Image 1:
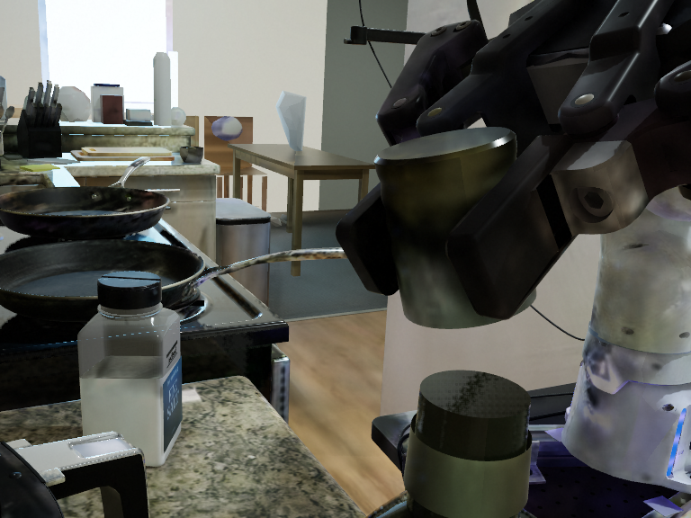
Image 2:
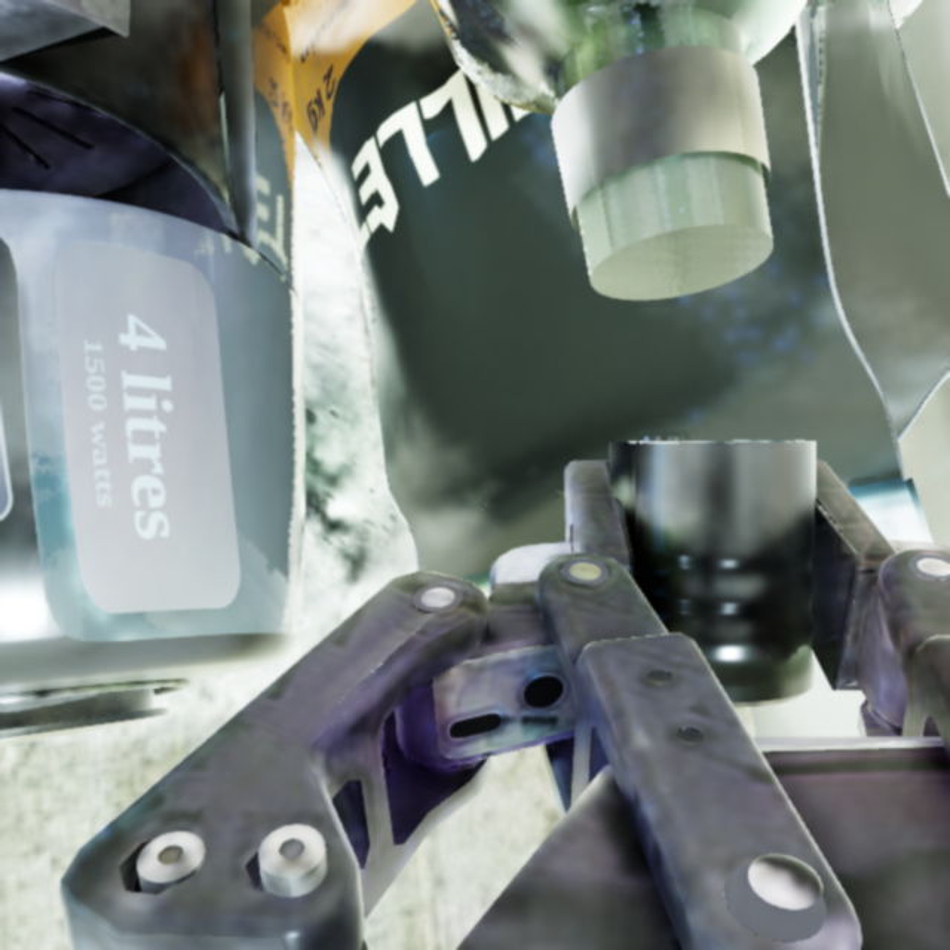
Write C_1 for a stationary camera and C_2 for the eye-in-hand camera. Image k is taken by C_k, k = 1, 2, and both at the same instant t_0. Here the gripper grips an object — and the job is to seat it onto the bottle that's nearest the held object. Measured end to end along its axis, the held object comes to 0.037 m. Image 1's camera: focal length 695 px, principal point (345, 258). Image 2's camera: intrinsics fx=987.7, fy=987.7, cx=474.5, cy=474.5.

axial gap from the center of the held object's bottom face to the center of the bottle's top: 25.9 mm
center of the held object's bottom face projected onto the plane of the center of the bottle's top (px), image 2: (682, 283)
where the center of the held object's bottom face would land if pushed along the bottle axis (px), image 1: (458, 402)
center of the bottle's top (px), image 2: (680, 265)
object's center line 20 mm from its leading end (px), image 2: (709, 570)
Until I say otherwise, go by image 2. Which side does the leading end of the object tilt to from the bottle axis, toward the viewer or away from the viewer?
toward
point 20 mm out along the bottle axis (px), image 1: (482, 316)
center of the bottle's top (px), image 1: (474, 392)
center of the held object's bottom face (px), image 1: (468, 300)
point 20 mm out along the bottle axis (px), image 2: (702, 392)
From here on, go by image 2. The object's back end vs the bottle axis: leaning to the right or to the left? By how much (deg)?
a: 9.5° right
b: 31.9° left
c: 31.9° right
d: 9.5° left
d
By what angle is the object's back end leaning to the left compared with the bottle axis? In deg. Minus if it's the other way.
9.5
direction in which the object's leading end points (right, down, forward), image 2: [-0.01, -1.00, -0.04]
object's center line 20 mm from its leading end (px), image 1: (455, 218)
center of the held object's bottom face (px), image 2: (710, 441)
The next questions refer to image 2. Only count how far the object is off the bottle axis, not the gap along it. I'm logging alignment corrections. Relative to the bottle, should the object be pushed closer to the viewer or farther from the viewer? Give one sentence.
It should be pushed closer to the viewer.
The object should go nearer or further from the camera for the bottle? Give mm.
Nearer, 8.0 mm.
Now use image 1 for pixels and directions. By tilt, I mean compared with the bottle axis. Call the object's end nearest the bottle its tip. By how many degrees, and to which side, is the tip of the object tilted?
13.6° to the right
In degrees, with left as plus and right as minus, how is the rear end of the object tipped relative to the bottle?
+13.6°
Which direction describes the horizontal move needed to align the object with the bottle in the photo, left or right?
Right
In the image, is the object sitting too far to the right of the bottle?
No
